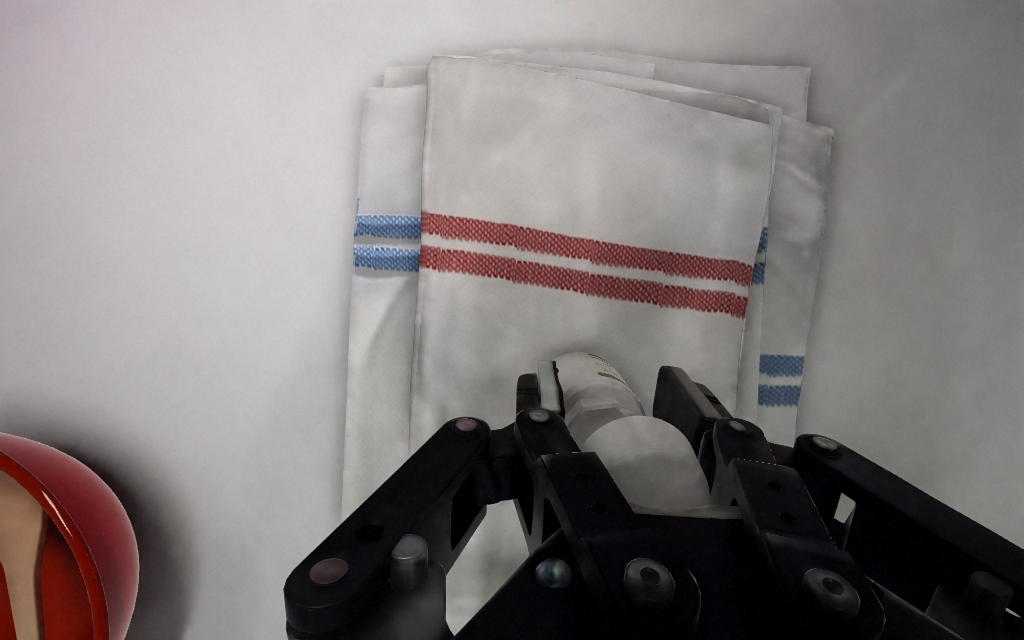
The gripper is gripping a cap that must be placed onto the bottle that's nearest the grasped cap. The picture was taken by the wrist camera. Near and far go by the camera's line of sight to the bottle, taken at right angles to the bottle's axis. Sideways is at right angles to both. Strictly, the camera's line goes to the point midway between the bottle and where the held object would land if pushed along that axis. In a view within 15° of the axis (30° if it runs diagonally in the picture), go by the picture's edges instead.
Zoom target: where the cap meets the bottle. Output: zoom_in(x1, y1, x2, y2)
zoom_in(510, 330, 730, 550)
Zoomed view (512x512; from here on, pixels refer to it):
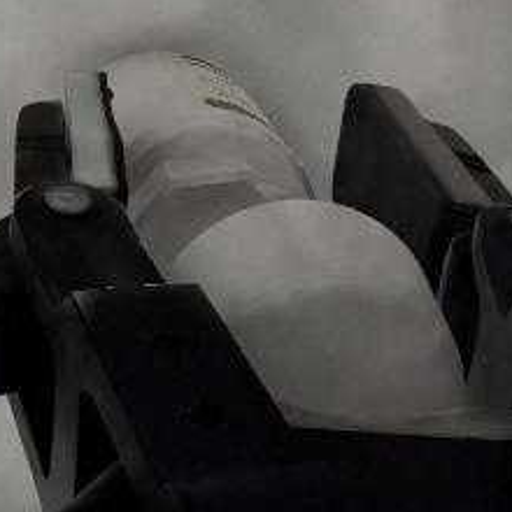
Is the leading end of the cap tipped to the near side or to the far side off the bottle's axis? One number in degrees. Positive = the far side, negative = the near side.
-6.1
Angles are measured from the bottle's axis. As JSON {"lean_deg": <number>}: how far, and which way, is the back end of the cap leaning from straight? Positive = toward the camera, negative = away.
{"lean_deg": -6.1}
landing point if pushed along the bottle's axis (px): (235, 257)
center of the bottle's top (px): (218, 266)
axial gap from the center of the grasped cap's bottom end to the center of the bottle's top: 30 mm
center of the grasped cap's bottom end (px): (288, 342)
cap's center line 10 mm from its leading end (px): (311, 391)
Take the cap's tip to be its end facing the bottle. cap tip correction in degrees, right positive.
-3.5
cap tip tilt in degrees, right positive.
3.5
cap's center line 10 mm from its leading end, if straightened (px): (312, 380)
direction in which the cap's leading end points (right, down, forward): [0.01, -0.19, 0.98]
